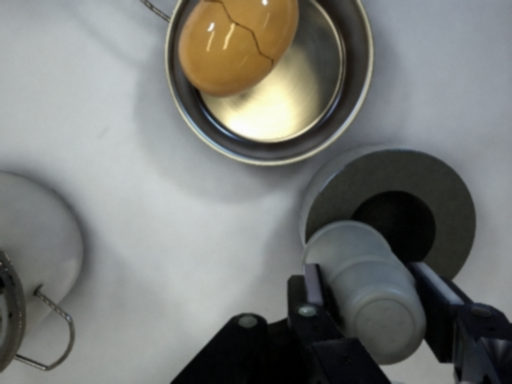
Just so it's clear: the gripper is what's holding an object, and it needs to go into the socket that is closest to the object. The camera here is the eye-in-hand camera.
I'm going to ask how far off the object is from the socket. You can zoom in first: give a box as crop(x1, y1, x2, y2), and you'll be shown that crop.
crop(220, 94, 510, 384)
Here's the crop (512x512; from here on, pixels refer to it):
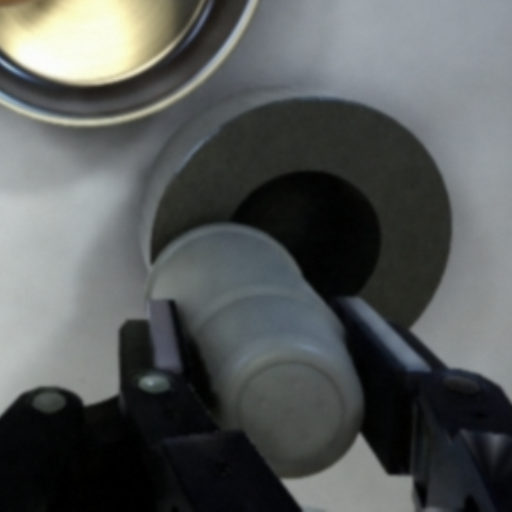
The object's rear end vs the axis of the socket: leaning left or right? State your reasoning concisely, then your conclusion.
Leading end at (222, 299)
50 mm back along its center line: (262, 366)
If it were straight, that would be at (278, 395)
The difference has a component of 17.5 px left
At about 4.55 px/mm, that's 17.5 / 4.55 = 3.8 mm
Its rear end leans asin(3.8 / 50) = 4° that way, so its leading end points right
Answer: left
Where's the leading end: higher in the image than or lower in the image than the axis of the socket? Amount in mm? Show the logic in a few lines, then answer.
Leading end at (222, 299), socket at (301, 247)
Gap along the axis ≈ 4.7 mm
Pushed straight in, it lands at (218, 292)
Its miss has a component of 44.7 px down in the image
Scale that way ≈ 3.16 px/mm
Offset = 44.7 / 3.16 = 14.1 mm
Answer: lower, 14.1 mm
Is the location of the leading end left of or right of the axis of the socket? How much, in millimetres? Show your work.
Leading end at (222, 299), socket at (301, 247)
Gap along the axis ≈ 4.7 mm
Pushed straight in, it lands at (218, 292)
Its miss has a component of 79.6 px left
Scale that way ≈ 3.35 px/mm
Offset = 79.6 / 3.35 = 23.8 mm
Answer: left, 23.8 mm
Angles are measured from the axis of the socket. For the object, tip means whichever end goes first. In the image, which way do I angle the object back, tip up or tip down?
Tip up
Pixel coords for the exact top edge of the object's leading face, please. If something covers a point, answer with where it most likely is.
(225, 221)
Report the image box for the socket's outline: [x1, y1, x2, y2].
[222, 170, 380, 320]
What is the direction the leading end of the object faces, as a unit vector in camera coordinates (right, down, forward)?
[0.06, -0.11, 0.99]
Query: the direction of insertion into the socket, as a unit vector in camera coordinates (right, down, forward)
[-0.01, -0.24, 0.97]
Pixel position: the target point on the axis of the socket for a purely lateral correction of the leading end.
(307, 253)
